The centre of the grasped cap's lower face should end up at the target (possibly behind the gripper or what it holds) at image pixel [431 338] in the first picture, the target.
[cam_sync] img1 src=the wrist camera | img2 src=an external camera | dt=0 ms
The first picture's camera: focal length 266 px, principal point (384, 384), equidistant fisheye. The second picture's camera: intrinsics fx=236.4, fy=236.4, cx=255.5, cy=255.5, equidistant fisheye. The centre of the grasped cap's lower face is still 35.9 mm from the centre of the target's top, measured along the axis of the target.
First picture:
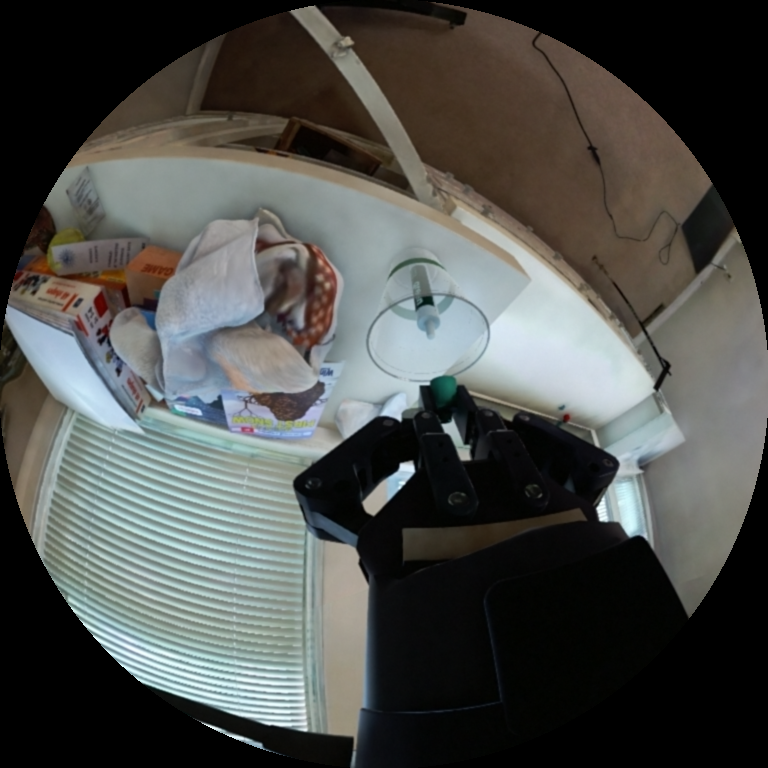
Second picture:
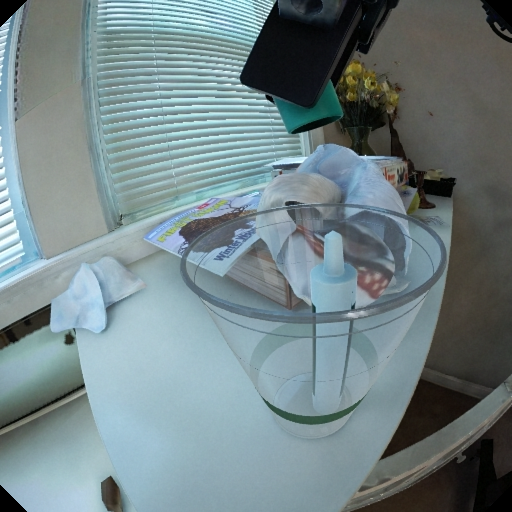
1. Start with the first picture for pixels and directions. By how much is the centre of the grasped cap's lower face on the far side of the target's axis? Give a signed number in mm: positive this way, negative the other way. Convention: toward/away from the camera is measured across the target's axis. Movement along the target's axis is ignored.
3.2
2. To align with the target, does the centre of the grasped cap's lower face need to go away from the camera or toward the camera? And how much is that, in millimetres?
toward, 3.2 mm
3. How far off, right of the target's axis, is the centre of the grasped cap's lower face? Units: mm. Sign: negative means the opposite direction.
2.6
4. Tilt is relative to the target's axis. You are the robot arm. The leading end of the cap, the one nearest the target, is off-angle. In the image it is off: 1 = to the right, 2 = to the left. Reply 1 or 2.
1
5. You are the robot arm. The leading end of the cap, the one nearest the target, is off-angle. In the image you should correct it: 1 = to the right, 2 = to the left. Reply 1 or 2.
2
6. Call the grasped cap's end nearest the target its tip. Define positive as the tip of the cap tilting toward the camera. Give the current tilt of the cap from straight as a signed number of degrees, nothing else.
11.8
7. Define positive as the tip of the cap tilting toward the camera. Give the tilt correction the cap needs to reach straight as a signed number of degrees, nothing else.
-11.8
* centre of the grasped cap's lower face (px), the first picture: (442, 380)
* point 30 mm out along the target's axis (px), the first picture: (437, 370)
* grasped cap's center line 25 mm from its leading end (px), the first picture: (443, 418)
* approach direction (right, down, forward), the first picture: [-0.01, -0.81, 0.59]
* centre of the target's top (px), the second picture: (333, 232)
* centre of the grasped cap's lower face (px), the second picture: (316, 125)
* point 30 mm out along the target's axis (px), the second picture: (327, 143)
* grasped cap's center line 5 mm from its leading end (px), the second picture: (310, 111)
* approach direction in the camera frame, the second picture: [0.14, 0.91, 0.40]
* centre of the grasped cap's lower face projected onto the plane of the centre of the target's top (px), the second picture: (325, 235)
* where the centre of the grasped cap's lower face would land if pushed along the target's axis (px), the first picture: (435, 340)
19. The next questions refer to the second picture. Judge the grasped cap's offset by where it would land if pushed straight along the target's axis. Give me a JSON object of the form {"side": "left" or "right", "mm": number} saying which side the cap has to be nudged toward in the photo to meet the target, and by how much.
{"side": "right", "mm": 2.7}
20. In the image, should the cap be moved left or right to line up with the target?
Right
